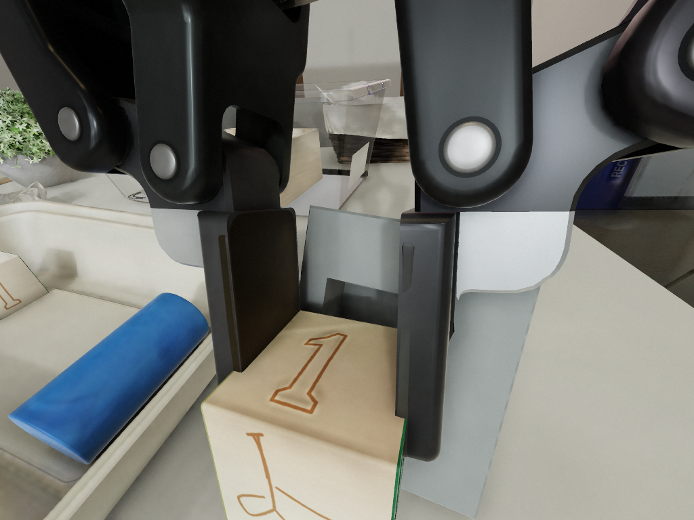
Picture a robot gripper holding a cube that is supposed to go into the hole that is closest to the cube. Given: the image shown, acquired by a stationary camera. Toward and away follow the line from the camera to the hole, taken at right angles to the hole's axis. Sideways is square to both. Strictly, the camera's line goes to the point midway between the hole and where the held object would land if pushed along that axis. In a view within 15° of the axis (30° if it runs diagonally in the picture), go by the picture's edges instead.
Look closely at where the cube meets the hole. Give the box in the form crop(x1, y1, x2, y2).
crop(200, 130, 590, 520)
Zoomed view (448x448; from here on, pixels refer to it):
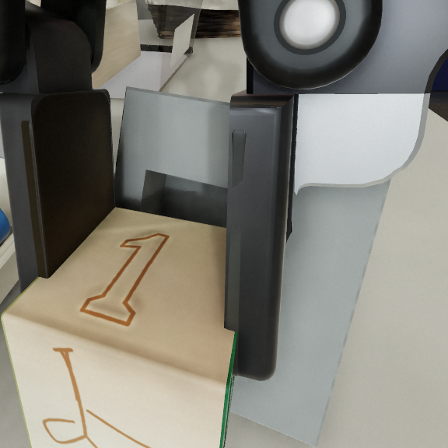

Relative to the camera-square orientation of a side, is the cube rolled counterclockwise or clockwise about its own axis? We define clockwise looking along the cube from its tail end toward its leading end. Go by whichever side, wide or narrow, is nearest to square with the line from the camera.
counterclockwise

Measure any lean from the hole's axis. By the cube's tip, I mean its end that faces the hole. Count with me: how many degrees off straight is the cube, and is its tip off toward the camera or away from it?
12 degrees, toward the camera.

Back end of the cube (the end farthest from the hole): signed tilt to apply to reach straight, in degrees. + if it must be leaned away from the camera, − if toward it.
-12°
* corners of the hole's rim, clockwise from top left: (145, 169), (286, 201), (255, 335), (127, 291)

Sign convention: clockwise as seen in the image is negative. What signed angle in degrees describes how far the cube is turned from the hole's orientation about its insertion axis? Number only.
4
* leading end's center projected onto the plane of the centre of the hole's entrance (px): (180, 265)
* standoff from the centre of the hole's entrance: 5.3 mm
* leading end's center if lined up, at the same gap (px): (194, 260)
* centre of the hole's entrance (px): (199, 250)

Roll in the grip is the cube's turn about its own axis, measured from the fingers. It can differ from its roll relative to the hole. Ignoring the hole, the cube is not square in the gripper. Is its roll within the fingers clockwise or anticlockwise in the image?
Clockwise

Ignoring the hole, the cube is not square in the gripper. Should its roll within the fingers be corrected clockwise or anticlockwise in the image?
Anticlockwise
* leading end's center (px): (174, 276)

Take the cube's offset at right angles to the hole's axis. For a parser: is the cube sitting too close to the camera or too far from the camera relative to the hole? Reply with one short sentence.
It is too far from the camera.

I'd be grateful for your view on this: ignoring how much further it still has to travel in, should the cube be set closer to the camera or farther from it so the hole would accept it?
closer
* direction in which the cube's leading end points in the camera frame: [0.31, -0.34, 0.89]
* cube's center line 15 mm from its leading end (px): (148, 335)
